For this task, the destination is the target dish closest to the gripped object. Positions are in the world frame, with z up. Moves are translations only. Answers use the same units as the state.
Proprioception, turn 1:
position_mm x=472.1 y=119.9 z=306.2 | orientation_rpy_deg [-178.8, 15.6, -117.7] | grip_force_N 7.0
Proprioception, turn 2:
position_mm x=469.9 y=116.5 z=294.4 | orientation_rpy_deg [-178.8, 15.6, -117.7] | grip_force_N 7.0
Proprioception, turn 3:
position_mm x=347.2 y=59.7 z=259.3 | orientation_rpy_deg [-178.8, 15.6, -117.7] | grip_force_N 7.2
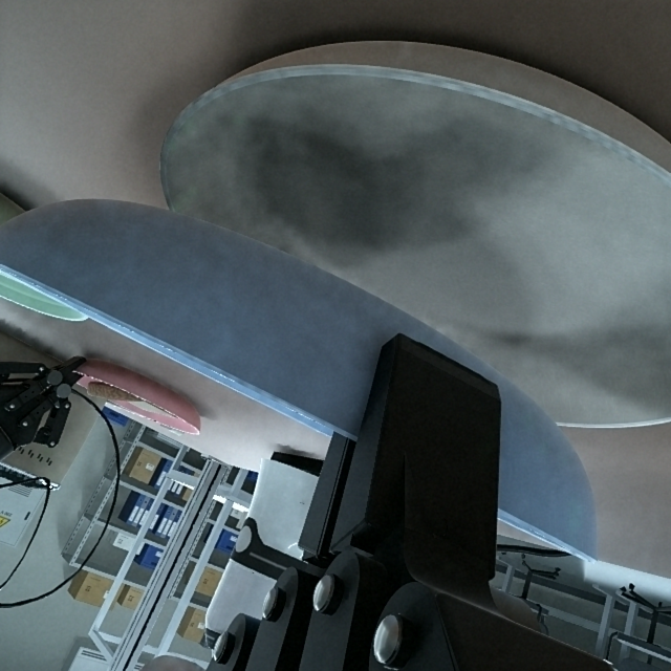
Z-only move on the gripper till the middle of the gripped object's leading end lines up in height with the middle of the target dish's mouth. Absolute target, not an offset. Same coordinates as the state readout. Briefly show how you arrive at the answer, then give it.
Now at x=347.2 y=59.7 z=259.3
Move by x=0.0 y=0.0 z=-23.4
x: 347.2 + 0.0 = 347.2
y: 59.7 + 0.0 = 59.7
z: 259.3 - 23.4 = 235.9
Answer: x=347.2 y=59.7 z=235.9
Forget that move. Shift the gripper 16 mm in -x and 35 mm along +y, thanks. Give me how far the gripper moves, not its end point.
x=-16.0 y=35.0 z=0.0
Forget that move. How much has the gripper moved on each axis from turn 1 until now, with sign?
x=-124.9 y=-60.2 z=-46.9
